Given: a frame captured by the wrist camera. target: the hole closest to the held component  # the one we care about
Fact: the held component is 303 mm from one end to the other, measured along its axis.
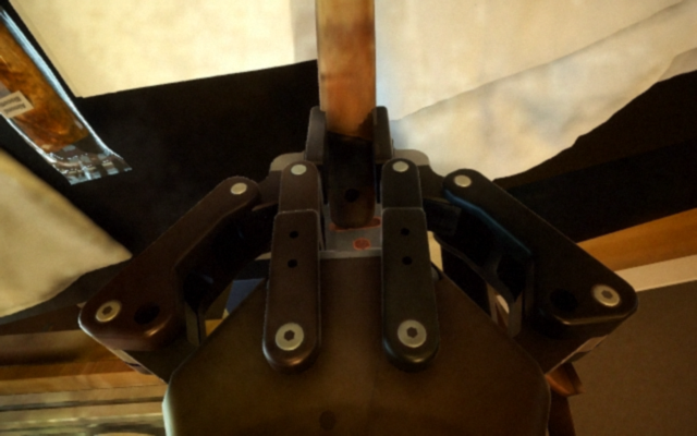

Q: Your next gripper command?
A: Shift the held component 2.5 mm right and 2.2 mm away from the camera. Then guide it straight in.
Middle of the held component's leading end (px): (352, 224)
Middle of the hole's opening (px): (357, 223)
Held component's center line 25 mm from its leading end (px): (350, 183)
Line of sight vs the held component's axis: 51 deg
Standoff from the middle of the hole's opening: 1.4 mm
